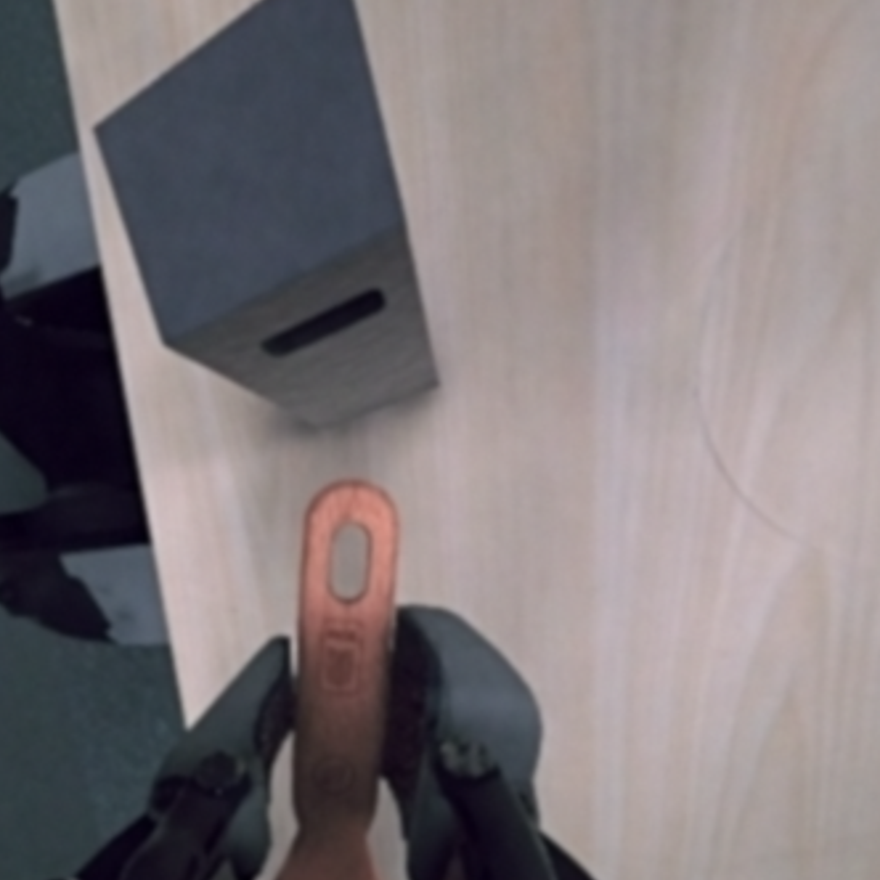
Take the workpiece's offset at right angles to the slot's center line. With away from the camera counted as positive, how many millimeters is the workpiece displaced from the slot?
15.0 mm
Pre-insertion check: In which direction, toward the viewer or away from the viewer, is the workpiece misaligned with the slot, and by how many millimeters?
Away from the viewer, 15.0 mm
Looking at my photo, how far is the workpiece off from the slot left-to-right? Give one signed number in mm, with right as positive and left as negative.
-2.4 mm
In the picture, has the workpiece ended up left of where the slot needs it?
Yes
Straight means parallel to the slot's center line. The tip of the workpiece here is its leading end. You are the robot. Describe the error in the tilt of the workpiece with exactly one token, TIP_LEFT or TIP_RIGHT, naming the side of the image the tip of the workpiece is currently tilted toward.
TIP_RIGHT
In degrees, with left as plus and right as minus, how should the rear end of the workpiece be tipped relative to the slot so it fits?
-20°
